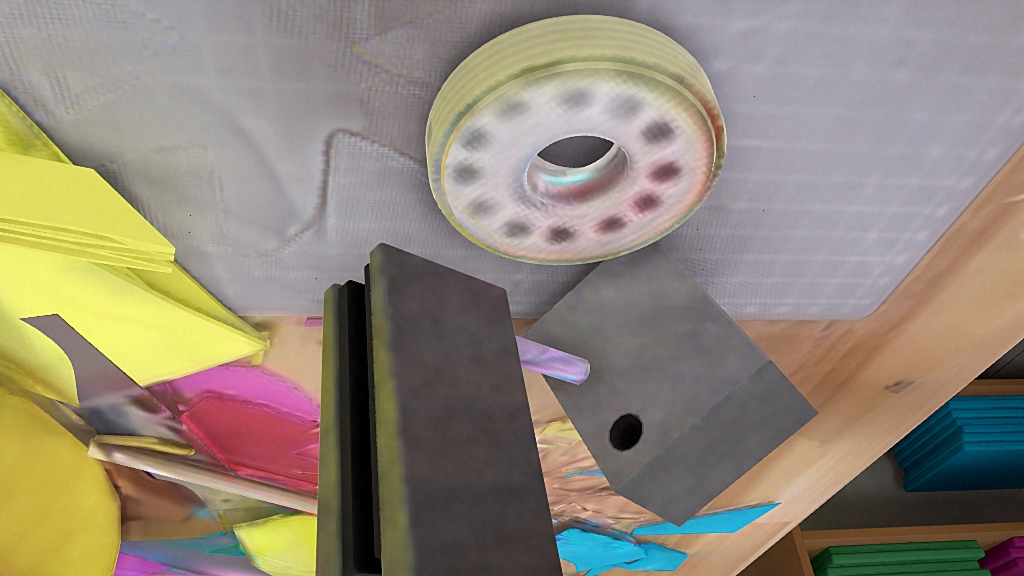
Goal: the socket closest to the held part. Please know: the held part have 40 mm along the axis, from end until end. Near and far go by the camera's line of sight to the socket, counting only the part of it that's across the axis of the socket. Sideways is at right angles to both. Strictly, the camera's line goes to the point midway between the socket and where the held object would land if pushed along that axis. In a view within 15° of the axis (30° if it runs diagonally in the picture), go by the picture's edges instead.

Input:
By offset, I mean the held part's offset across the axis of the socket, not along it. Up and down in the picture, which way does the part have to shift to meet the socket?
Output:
Down
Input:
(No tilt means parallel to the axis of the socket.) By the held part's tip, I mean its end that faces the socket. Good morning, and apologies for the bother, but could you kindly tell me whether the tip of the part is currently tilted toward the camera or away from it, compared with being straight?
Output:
Toward
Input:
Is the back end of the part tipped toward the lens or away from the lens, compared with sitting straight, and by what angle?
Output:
Away from the lens, 5°
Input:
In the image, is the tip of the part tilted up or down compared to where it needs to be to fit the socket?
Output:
up
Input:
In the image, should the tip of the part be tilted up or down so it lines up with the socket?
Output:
down
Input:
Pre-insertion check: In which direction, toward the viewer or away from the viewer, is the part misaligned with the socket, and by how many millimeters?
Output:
Away from the viewer, 11.1 mm
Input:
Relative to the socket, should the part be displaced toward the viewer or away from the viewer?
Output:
Toward the viewer
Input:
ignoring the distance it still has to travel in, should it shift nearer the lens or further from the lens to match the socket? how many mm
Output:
nearer the lens, 11.1 mm
